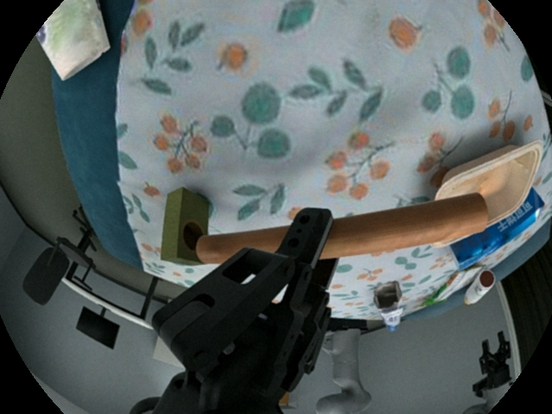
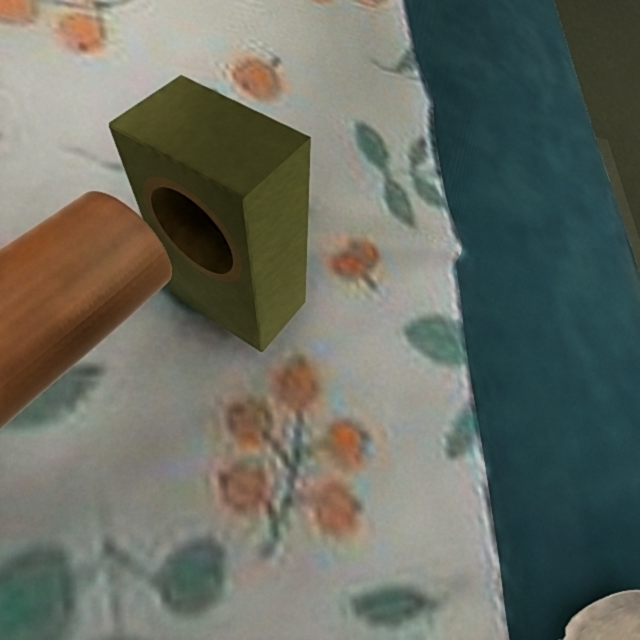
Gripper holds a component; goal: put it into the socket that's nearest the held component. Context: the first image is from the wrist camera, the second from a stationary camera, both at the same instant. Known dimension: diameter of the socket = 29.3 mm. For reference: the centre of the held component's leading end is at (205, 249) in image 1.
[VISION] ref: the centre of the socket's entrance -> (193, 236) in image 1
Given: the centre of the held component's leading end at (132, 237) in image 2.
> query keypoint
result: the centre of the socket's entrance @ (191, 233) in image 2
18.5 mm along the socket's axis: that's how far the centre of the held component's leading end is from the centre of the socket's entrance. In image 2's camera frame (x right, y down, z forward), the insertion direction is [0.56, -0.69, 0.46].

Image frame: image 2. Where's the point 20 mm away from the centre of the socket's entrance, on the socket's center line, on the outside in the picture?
(139, 279)

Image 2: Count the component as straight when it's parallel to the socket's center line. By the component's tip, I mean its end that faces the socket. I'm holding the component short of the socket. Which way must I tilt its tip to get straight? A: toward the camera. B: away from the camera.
A

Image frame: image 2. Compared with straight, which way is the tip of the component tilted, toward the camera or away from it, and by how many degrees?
Away from the camera, 6°

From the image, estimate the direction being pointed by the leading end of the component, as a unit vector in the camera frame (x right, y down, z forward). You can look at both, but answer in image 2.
[0.51, -0.66, 0.56]

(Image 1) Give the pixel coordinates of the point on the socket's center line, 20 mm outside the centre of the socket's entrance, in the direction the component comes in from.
(208, 232)

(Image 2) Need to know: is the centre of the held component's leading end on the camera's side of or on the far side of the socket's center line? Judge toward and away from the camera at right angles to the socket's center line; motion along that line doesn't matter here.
Camera's side

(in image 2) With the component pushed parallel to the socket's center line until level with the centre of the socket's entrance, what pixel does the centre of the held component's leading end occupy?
(186, 192)

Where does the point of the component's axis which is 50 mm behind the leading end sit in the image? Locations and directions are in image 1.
(249, 246)

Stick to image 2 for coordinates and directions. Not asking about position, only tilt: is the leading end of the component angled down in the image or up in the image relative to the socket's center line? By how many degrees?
Down, 1 degree

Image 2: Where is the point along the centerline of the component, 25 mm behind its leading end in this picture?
(43, 306)

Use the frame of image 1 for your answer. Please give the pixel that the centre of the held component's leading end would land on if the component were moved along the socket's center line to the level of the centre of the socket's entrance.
(191, 251)
